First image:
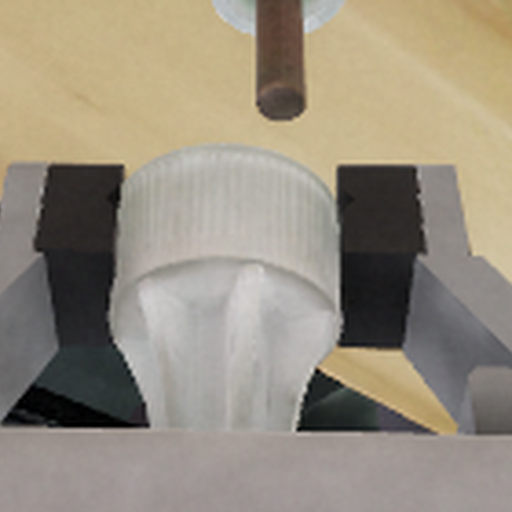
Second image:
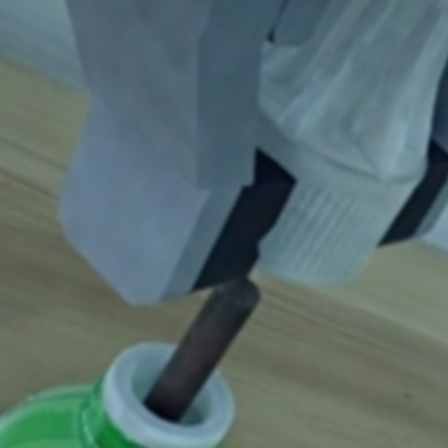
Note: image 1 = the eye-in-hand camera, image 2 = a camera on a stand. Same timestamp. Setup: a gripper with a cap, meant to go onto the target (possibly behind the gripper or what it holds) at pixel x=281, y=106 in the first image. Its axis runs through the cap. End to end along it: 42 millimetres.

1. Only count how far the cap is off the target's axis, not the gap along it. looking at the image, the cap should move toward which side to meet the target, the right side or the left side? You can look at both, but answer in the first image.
the right side
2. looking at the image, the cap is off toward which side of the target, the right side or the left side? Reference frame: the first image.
the left side
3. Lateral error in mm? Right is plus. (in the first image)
-7.4 mm
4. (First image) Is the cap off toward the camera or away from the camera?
away from the camera
